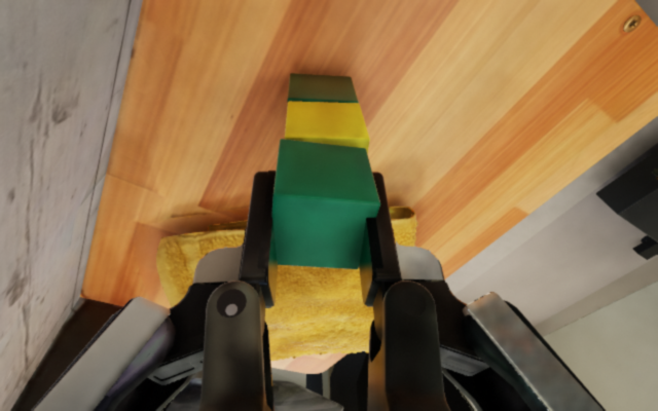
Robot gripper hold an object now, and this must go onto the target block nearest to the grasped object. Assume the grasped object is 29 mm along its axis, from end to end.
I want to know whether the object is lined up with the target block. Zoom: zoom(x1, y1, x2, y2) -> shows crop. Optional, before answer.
zoom(200, 70, 410, 280)
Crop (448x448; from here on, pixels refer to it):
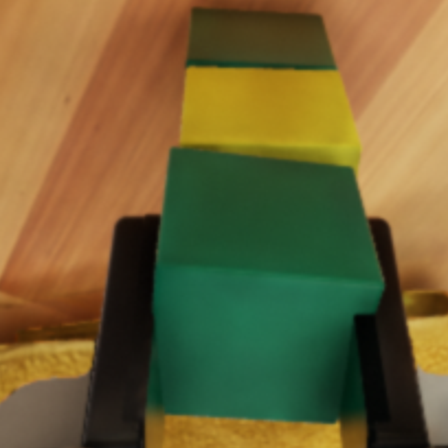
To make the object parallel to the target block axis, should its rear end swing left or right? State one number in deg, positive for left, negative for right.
0
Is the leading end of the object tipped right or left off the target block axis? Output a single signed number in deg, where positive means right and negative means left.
0
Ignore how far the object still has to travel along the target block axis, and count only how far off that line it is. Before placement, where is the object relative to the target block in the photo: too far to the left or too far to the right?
It's too far to the left.
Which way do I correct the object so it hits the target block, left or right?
right
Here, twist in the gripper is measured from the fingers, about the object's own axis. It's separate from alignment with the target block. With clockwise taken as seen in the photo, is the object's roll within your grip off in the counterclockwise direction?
No
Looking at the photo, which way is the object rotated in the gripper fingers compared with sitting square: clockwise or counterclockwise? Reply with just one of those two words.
clockwise
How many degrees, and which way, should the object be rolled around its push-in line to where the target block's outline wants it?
6° counterclockwise.
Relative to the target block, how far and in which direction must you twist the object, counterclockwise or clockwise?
Twist it 6° counterclockwise.
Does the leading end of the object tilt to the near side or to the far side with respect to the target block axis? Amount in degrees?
0°
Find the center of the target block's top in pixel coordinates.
[267, 219]
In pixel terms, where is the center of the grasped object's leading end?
[250, 229]
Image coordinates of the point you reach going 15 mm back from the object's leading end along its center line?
[253, 287]
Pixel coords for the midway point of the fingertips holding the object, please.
[249, 259]
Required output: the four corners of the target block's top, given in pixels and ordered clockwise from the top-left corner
[178, 142], [363, 145], [342, 284], [183, 283]
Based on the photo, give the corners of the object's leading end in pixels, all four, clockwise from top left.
[169, 144], [354, 165], [318, 300], [159, 286]
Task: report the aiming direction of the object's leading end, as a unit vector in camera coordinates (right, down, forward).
[-0.05, -0.66, 0.75]
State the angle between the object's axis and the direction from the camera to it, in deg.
36
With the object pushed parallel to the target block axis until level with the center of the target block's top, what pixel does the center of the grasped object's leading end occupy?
[250, 220]
